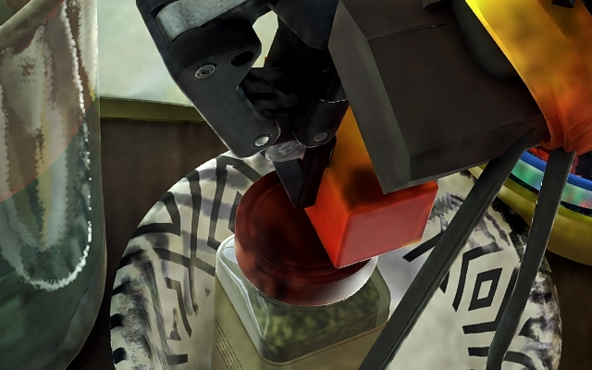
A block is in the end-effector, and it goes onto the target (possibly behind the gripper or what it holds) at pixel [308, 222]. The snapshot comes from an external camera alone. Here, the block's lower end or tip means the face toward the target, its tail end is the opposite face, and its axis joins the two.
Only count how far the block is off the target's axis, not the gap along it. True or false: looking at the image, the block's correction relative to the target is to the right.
False
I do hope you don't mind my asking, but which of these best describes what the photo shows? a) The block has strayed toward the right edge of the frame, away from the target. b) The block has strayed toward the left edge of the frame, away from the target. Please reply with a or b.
a
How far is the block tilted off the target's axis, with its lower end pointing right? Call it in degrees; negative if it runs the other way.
-4
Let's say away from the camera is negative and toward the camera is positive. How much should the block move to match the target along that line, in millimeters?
+12 mm
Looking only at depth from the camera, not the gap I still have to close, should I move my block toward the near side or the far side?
Toward the near side.
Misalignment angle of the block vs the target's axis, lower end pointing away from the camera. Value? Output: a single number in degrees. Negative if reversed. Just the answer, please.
1
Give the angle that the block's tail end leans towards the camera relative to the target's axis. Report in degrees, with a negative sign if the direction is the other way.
1
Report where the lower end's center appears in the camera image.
[336, 177]
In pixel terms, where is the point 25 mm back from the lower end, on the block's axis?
[348, 128]
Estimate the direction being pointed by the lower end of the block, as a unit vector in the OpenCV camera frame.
[-0.12, 0.56, 0.82]
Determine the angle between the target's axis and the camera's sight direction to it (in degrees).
35°
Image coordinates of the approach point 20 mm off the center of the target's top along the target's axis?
[313, 182]
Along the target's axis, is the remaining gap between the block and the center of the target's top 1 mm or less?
no
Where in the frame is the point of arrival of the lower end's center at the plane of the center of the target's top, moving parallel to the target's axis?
[334, 193]
